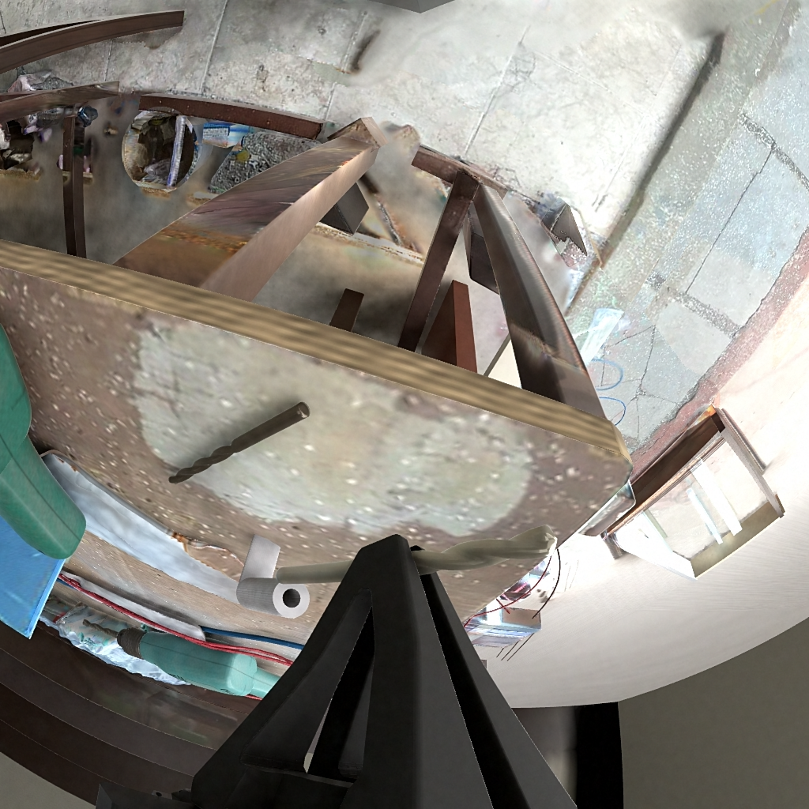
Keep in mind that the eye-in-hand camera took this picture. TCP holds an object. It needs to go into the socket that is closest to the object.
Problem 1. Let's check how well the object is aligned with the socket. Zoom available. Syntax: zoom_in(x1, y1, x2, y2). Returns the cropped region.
zoom_in(210, 530, 330, 650)
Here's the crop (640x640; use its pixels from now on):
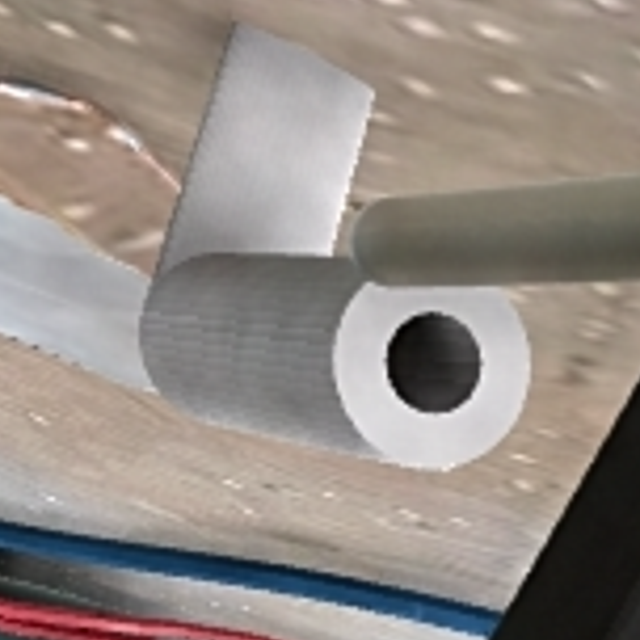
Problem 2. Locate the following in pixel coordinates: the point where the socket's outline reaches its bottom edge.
(434, 415)
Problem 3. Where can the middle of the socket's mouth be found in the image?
(434, 363)
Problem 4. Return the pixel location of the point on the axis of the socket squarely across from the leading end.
(462, 366)
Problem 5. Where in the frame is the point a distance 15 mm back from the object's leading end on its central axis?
(509, 235)
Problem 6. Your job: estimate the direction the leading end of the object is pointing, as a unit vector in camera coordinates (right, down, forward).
[-0.71, 0.35, 0.61]
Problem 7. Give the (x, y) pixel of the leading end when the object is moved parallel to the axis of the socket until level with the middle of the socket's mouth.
(361, 243)
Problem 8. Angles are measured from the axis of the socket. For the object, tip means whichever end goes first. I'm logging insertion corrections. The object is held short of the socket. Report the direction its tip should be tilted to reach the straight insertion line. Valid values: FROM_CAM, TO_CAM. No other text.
FROM_CAM
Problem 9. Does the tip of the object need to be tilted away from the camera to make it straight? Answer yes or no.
yes
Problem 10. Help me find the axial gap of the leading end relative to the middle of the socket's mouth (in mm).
4.6
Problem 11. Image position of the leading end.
(389, 242)
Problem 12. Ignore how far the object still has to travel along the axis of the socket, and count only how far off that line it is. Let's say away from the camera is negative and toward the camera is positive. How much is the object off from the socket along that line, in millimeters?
+5.5 mm
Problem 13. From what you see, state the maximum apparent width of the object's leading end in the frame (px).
92
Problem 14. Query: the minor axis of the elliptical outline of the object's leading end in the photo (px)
79
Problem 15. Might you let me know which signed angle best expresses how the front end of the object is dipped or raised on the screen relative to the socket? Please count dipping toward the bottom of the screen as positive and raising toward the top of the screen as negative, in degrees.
+2°
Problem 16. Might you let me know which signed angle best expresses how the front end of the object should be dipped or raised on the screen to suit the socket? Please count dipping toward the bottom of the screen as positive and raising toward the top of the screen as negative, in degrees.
-2°
